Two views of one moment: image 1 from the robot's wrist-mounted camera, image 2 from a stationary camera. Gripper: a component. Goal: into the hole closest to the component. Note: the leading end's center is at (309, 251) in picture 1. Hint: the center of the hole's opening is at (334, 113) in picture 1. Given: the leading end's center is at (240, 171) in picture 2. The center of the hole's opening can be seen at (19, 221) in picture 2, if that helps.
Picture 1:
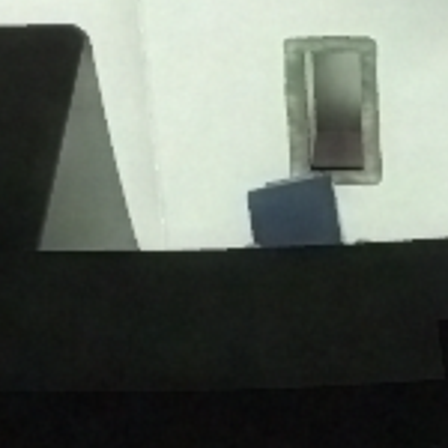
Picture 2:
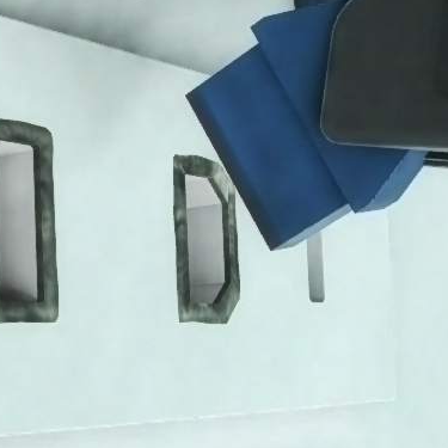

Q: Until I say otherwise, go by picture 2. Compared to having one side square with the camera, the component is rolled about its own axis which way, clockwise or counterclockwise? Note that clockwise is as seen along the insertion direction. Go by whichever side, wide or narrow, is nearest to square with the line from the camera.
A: Clockwise

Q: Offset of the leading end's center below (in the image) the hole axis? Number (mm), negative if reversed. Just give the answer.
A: -1.6

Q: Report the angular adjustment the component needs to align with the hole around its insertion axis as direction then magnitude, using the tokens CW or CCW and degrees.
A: CW 10.9

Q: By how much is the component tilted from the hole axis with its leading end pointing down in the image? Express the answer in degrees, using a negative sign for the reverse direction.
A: 22.7

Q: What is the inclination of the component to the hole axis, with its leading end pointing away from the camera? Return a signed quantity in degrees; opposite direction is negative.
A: -11.3
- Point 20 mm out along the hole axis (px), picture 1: (322, 199)
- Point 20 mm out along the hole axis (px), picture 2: (149, 201)
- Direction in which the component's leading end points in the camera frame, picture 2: [-0.78, 0.48, 0.41]
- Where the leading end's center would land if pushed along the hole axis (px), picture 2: (16, 207)
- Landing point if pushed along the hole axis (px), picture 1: (330, 103)
